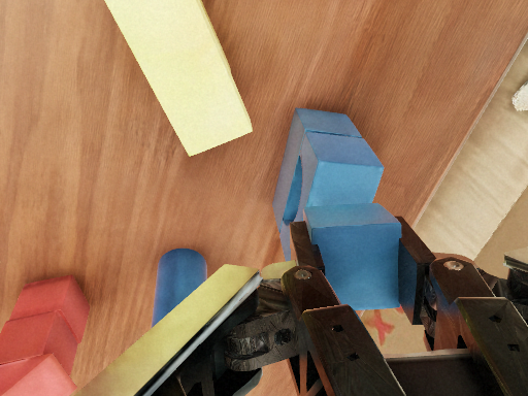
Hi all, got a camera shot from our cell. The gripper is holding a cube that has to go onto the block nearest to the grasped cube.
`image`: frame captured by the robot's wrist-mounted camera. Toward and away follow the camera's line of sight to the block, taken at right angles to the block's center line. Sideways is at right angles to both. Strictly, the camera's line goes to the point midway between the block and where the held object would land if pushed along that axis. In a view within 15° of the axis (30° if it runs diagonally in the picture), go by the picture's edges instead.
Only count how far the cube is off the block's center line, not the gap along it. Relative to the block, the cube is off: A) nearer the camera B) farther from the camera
A

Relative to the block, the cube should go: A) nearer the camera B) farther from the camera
B

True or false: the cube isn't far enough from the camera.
True

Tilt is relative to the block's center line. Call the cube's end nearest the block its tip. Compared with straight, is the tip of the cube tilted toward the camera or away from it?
The tip is tilted 20.6° away from the camera.

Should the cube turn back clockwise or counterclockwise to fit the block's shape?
clockwise

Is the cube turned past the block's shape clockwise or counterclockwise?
counterclockwise
